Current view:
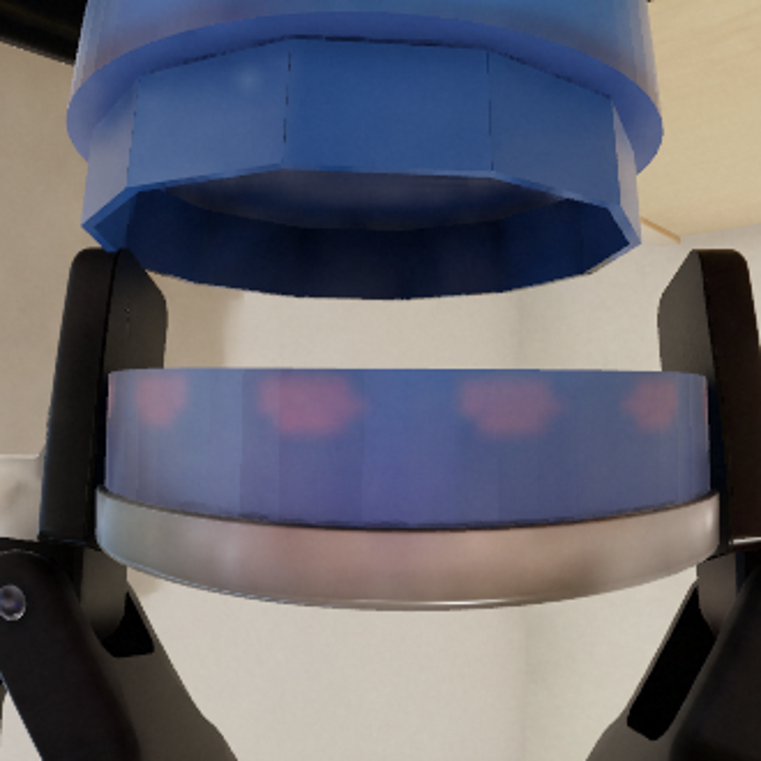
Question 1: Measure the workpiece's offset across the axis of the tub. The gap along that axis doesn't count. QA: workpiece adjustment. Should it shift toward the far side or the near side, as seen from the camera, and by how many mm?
Near side, 7.1 mm
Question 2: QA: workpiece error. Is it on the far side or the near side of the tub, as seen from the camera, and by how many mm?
Far side, 7.1 mm
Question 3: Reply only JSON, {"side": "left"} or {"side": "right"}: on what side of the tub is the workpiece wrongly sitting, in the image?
{"side": "right"}
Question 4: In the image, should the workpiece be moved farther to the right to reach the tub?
No
